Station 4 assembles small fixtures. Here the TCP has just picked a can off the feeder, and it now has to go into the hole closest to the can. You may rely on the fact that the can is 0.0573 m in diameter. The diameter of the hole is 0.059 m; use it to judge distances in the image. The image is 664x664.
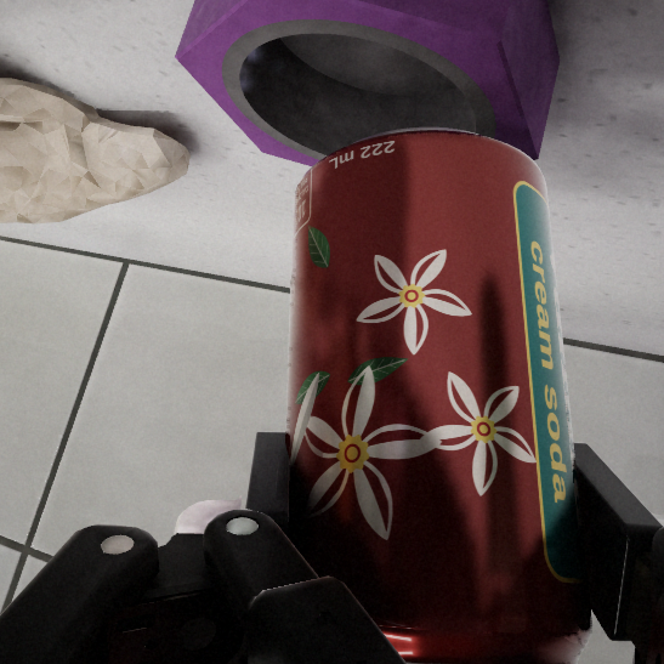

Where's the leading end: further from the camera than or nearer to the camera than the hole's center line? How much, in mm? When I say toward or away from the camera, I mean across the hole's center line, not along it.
nearer, 3 mm
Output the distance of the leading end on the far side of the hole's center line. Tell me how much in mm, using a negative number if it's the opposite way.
-3
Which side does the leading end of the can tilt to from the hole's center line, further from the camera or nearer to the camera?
further
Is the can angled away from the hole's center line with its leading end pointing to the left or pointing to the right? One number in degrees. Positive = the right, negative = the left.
-14
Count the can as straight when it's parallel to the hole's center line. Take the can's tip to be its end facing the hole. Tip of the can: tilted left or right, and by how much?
Left by 14°
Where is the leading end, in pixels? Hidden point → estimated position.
(415, 182)
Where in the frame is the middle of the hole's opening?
(354, 109)
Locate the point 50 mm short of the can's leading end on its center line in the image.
(422, 389)
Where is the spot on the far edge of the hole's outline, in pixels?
(345, 161)
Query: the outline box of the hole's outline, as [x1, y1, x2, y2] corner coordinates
[239, 34, 475, 168]
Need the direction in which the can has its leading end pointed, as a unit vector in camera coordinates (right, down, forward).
[0.04, -0.93, 0.36]
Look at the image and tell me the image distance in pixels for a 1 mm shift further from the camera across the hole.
2.0
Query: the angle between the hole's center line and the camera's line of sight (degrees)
61°
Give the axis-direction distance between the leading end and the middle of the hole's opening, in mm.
16 mm
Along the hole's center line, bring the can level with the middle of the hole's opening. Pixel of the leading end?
(431, 122)
